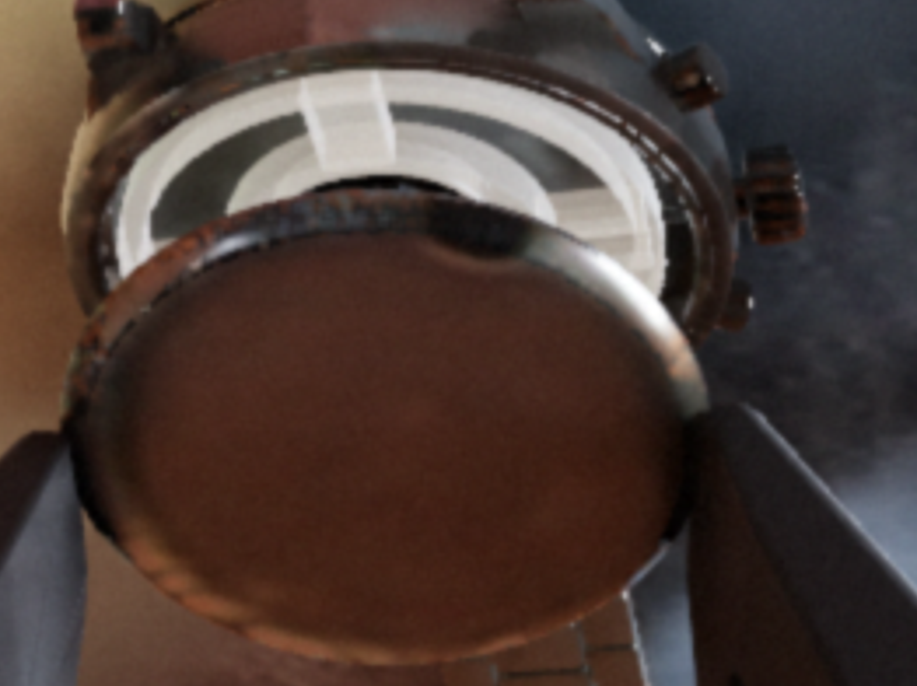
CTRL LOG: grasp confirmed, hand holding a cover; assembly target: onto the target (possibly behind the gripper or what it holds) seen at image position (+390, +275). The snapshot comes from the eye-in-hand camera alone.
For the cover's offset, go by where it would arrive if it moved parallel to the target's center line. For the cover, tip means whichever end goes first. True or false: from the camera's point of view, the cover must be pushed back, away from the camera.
False

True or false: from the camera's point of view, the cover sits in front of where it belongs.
False

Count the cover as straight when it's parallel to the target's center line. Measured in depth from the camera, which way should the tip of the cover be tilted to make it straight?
Toward the camera

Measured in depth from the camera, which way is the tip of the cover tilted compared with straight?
Away from the camera
